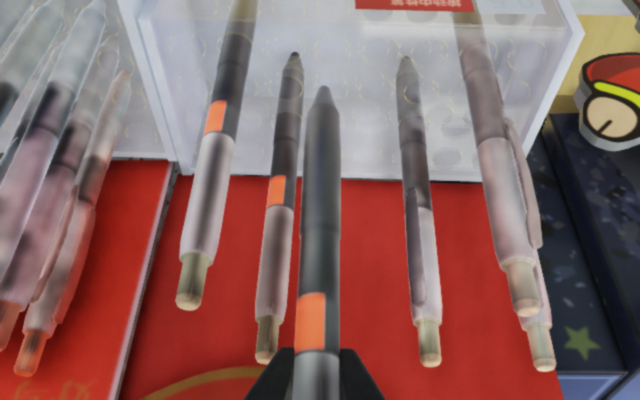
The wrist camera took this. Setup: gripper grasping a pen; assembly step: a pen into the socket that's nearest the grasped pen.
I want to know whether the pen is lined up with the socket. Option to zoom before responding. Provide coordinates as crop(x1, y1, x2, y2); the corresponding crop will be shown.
crop(220, 0, 430, 210)
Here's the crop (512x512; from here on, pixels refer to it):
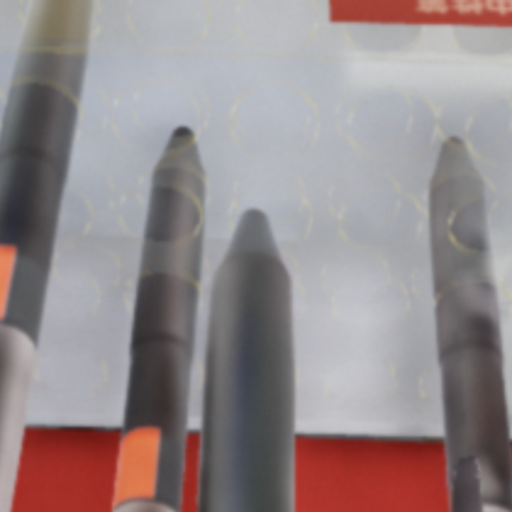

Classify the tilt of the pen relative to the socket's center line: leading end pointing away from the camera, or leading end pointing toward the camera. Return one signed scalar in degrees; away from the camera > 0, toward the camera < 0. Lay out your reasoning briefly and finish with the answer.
If it were straight, the pen would be seen about 38° from end-on
It's seen about 39° from end-on
Its tail end leans 39 - 38 = 1° away from the camera, so its leading end points toward the camera
Final answer: -1

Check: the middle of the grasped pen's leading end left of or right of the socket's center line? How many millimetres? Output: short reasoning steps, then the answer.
Leading end at x=253, y=215, socket at x=274, y=126
Gap along the axis ≈ 23.5 mm
Pushed straight in, it lands at x=256, y=112
Its miss has a component of 18.1 px left
Scale that way ≈ 6.9 px/mm
Offset = 18.1 / 6.9 = 2.6 mm
Final answer: left, 2.6 mm

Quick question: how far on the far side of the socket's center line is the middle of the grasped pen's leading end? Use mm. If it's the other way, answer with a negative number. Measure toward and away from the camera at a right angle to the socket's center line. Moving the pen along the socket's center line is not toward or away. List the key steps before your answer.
Leading end at x=253, y=215, socket at x=274, y=126
Gap along the axis ≈ 23.5 mm
Pushed straight in, it lands at x=256, y=112
Its miss has a component of 14.0 px toward the camera
Scale that way ≈ 5.96 px/mm
Offset = 14.0 / 5.96 = 2.3 mm
Final answer: -2.3
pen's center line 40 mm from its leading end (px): x=247, y=445
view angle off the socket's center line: 34°
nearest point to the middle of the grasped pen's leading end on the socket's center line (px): x=273, y=229
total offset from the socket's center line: 3.5 mm
